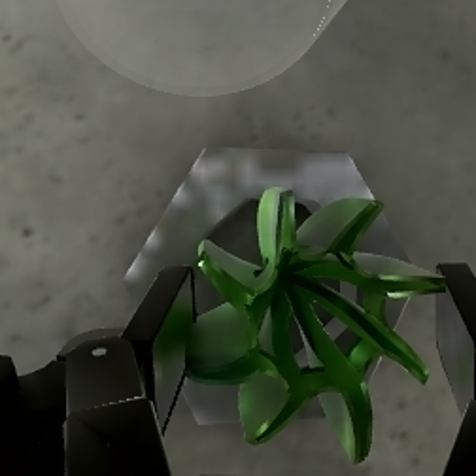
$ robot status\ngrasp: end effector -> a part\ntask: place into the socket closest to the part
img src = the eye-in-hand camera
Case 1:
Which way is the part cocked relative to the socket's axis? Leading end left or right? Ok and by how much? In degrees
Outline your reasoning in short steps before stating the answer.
Leading end at (280, 275)
50 mm back along its center line: (322, 326)
If it were straight, that would be at (326, 288)
The difference has a component of 3.7 px left
At about 4.53 px/mm, that's 3.7 / 4.53 = 0.8 mm
Its back end leans asin(0.8 / 50) = 1° that way, so its leading end points right
So: Right, 1 degree
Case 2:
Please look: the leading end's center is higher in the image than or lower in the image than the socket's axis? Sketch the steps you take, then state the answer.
Leading end at (280, 275), socket at (277, 279)
Gap along the axis ≈ 3.1 mm
Pushed straight in, it lands at (278, 275)
Its miss has a component of 3.7 px up in the image
Scale that way ≈ 3.44 px/mm
Offset = 3.7 / 3.44 = 1.1 mm
So: Higher
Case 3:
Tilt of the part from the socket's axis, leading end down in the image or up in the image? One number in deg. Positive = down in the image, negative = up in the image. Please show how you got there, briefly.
Leading end at (280, 275)
50 mm back along its center line: (322, 326)
If it were straight, that would be at (326, 288)
The difference has a component of 37.9 px down in the image
At about 4.88 px/mm, that's 37.9 / 4.88 = 7.8 mm
Its back end leans asin(7.8 / 50) = 9° that way, so its leading end points up in the image
So: -9
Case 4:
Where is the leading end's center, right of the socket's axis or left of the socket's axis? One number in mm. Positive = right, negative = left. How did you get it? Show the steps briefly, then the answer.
Leading end at (280, 275), socket at (277, 279)
Gap along the axis ≈ 3.1 mm
Pushed straight in, it lands at (278, 275)
Its miss has a component of 0.8 px right
Scale that way ≈ 3.27 px/mm
Offset = 0.8 / 3.27 = 0.2 mm
So: 0.2
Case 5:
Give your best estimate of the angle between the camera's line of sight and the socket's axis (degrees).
12 degrees
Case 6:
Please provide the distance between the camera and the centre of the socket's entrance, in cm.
18.5 cm
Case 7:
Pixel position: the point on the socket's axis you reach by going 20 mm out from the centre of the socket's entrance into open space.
(292, 283)
